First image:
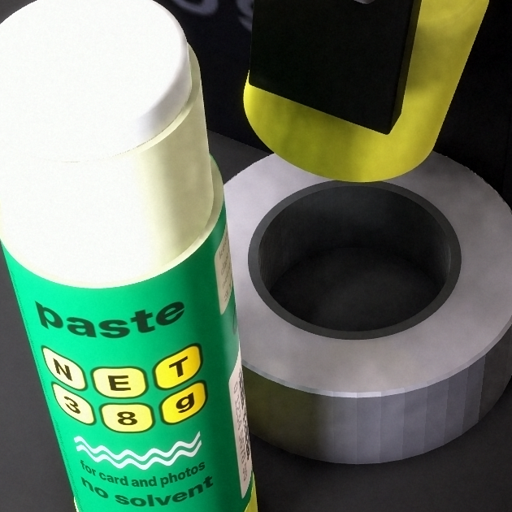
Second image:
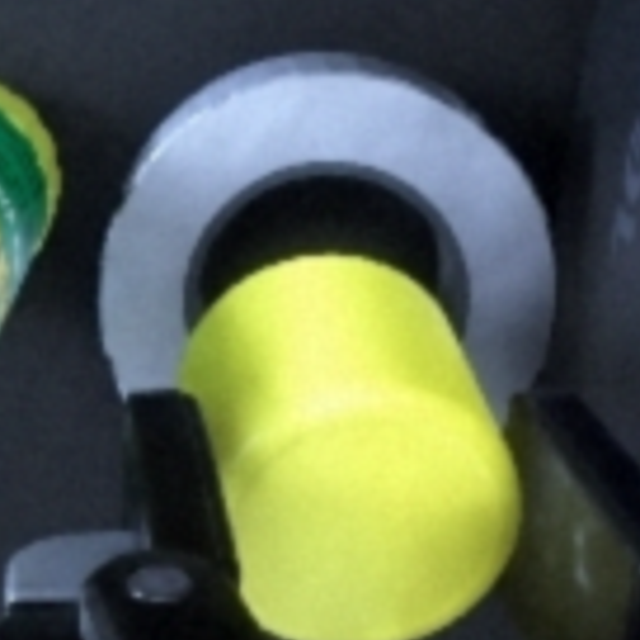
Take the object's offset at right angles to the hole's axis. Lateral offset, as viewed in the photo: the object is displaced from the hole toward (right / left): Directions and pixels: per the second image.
Left
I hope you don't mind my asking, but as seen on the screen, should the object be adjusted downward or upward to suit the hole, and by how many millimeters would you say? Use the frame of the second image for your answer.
Downward, 1 mm
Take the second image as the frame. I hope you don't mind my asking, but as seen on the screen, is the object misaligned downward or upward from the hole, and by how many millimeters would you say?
Upward, 1 mm
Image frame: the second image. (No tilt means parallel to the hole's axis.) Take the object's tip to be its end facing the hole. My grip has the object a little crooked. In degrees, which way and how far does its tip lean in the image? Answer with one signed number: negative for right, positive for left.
7°
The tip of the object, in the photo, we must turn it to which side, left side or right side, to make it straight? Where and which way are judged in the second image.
right
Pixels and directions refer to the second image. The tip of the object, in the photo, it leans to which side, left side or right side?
left
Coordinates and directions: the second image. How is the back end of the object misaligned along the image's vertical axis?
Tilted down
